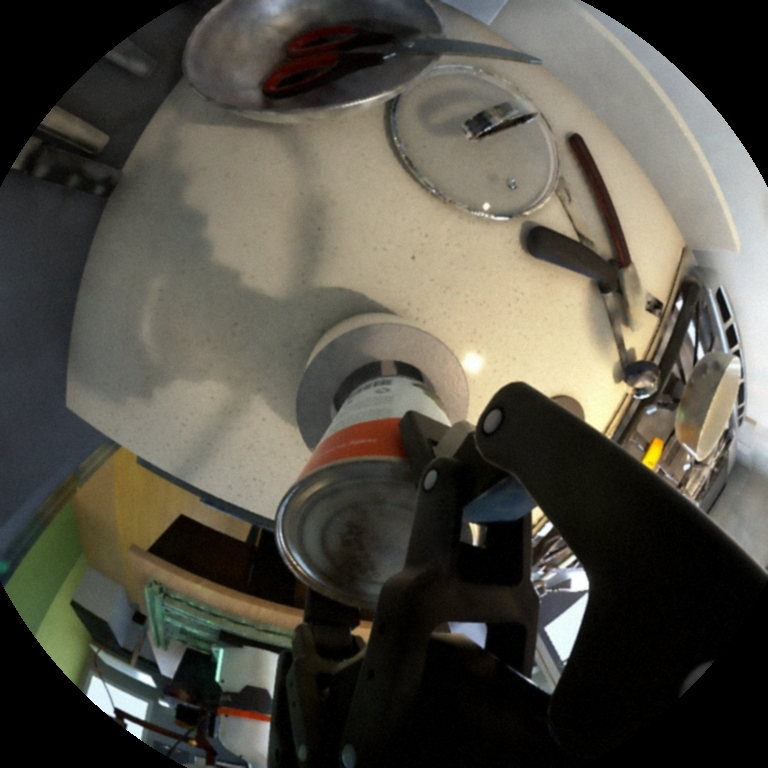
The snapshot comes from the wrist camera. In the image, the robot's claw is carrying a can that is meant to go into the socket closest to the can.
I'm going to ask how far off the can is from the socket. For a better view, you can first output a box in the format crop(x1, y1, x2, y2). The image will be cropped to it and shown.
crop(260, 310, 590, 640)
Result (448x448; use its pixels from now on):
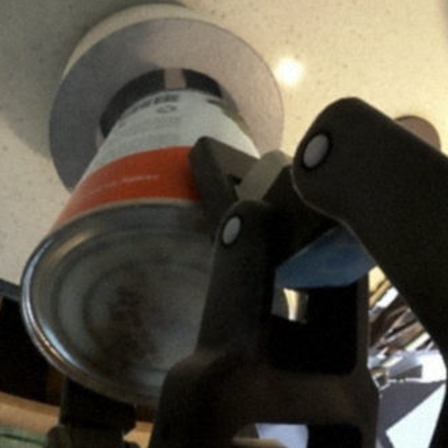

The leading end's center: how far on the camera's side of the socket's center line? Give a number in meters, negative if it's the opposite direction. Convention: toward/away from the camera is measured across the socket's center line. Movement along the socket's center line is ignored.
-0.007

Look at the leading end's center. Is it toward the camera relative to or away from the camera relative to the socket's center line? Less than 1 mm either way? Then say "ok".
Away

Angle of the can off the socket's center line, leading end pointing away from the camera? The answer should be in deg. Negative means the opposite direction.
9

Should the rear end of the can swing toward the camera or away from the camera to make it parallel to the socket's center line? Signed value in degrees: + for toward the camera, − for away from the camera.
-9

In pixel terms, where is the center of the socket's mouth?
(171, 139)

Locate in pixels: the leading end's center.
(180, 162)

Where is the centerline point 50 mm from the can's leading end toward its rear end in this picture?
(175, 212)

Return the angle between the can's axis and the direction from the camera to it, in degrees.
23°

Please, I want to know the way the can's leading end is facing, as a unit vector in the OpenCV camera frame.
[0.06, -0.24, 0.97]

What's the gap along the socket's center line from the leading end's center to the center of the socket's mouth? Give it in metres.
0.012 m

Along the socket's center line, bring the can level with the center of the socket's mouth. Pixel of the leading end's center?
(176, 151)

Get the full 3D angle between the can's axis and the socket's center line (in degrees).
13°
